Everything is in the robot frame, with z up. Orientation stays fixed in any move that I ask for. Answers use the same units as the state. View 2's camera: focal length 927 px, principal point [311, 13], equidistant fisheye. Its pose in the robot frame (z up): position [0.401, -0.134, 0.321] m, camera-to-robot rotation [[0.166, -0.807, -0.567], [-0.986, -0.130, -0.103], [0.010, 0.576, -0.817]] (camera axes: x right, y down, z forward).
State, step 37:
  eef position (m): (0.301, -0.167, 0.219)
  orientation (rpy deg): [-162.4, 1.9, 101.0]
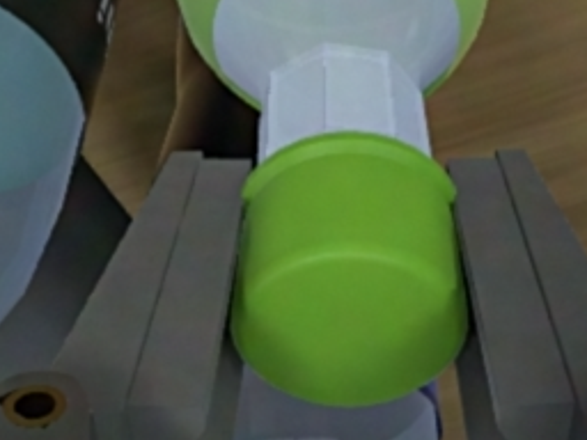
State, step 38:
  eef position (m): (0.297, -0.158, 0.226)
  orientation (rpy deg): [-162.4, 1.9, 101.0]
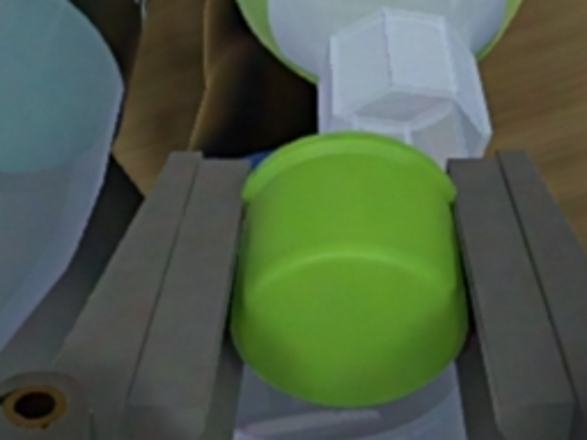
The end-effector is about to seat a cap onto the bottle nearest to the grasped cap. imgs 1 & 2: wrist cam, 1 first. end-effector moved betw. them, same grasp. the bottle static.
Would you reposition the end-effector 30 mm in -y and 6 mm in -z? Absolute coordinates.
(0.297, -0.188, 0.220)

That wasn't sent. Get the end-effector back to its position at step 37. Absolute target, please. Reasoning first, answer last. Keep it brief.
Now at (0.297, -0.158, 0.226)
Move by (0.004, -0.009, -0.007)
x: 0.297 + 0.004 = 0.301
y: -0.158 - 0.009 = -0.167
z: 0.226 - 0.007 = 0.219
=> (0.301, -0.167, 0.219)
